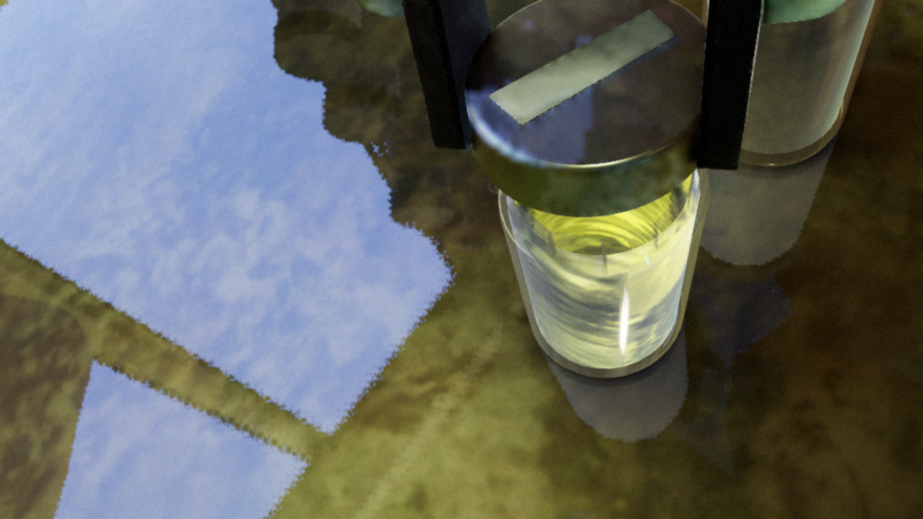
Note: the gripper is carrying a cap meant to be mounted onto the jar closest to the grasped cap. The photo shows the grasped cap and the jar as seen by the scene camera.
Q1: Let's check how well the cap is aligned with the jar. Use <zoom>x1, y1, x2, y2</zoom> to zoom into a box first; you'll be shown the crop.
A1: <zoom>420, 0, 790, 370</zoom>
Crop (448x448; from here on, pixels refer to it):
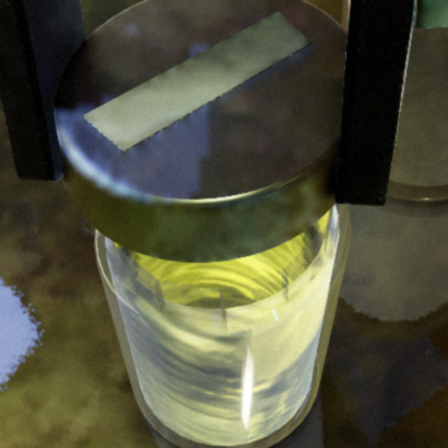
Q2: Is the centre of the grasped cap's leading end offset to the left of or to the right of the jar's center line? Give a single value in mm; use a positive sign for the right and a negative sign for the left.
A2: -0.5
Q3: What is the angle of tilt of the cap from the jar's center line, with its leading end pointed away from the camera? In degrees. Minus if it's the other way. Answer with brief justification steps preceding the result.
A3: If it were straight, the cap would be seen about 36° from end-on
It's seen about 42° from end-on
Its back end leans 42 - 36 = 6° further from the camera, so its leading end points nearer to the camera
Answer: -6
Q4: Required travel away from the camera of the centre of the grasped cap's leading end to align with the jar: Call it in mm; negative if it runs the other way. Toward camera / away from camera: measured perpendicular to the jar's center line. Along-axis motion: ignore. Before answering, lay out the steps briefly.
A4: Leading end at (205, 145), jar at (214, 184)
Gap along the axis ≈ 2.7 mm
Pushed straight on, it lands at (207, 155)
Its miss has a component of 29.9 px further from the camera
Scale that way ≈ 5.25 px/mm
Offset = 29.9 / 5.25 = 5.7 mm
Answer: -5.7
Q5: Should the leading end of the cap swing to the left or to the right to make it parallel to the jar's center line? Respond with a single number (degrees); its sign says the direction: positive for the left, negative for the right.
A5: -2
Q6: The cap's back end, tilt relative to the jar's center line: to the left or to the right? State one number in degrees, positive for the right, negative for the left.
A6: 2
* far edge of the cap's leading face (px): (192, 45)
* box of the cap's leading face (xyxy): [63, 43, 359, 263]
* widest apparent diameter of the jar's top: 257 px
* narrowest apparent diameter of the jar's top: 208 px
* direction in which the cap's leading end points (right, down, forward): [0.20, 0.53, 0.83]
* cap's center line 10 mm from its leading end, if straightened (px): (200, 105)
